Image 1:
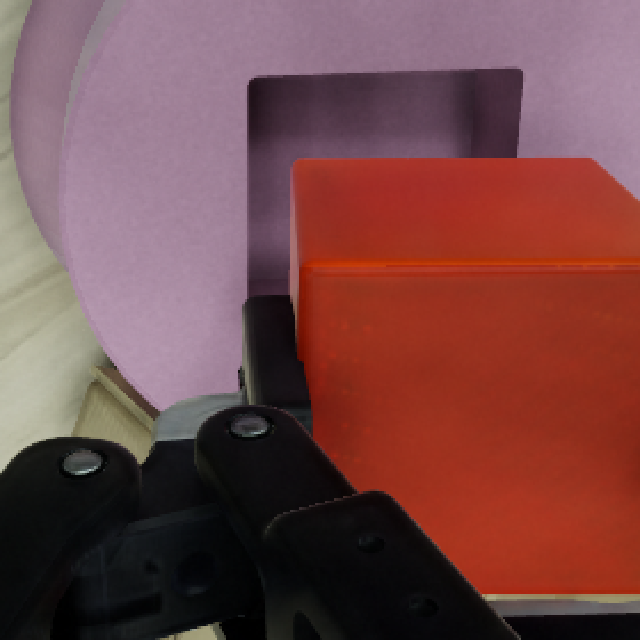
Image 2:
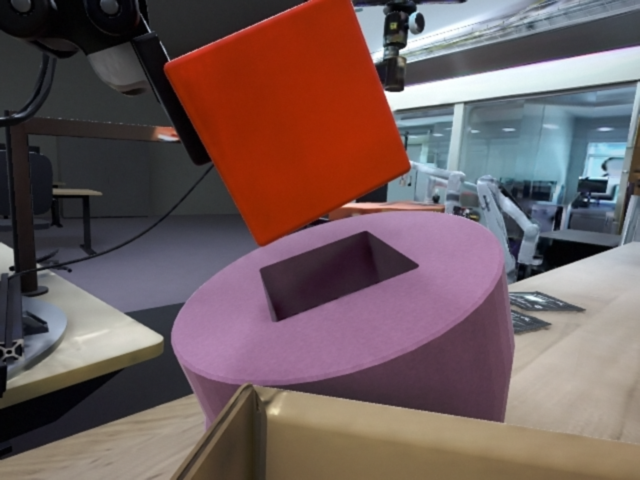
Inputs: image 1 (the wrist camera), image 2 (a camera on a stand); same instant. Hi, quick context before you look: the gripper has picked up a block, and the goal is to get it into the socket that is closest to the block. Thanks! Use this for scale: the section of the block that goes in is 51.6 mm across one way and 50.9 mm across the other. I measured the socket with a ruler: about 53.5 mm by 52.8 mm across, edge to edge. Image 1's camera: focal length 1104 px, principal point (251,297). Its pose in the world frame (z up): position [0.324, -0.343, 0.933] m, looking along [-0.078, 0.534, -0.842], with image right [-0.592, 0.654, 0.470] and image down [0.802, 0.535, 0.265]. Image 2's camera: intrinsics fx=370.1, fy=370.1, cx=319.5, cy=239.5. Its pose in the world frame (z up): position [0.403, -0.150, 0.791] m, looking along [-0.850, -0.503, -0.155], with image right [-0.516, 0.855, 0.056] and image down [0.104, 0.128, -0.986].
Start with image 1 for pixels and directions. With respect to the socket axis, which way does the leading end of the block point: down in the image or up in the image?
down
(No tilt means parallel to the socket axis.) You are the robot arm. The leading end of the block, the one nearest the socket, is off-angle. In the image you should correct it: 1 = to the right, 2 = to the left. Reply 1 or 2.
2
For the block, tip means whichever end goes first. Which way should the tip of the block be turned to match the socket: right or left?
Left
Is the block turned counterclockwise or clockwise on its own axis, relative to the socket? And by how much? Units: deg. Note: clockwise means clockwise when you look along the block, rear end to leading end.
0°
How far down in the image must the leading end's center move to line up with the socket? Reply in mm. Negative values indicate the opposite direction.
-7
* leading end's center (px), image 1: (434,296)
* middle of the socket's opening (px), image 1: (381,205)
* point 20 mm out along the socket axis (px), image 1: (407,241)
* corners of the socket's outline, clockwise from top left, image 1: (245,76), (525,67), (501,318), (247,334)
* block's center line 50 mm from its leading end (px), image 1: (484,435)
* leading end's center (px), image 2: (319,198)
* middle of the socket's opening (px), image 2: (328,267)
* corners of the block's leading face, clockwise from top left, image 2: (250,219), (358,164), (414,170), (260,250)
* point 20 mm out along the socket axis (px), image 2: (314,221)
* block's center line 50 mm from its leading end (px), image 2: (253,57)
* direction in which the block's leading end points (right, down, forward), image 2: [0.41, 0.86, 0.30]
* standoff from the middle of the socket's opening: 29 mm
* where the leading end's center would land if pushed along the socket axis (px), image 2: (340,271)
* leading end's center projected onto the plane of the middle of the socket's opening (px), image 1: (394,237)
